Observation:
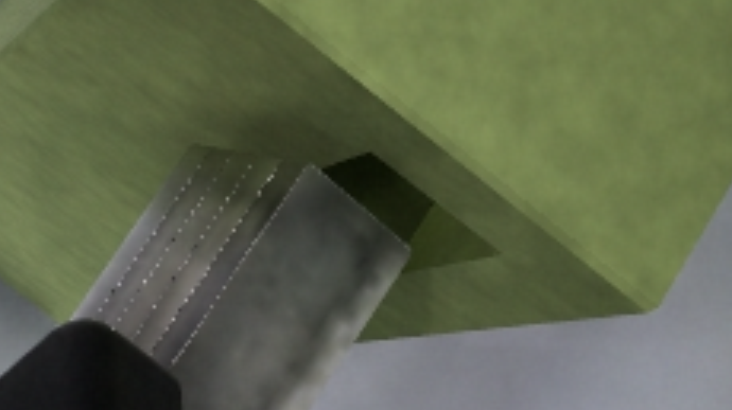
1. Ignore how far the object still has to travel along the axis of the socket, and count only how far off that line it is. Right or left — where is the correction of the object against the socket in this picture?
Right
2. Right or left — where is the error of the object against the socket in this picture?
Left
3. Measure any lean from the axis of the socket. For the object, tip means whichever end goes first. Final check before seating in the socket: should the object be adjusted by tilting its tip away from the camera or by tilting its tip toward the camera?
It should be adjusted by tilting its tip 5° away from the camera.
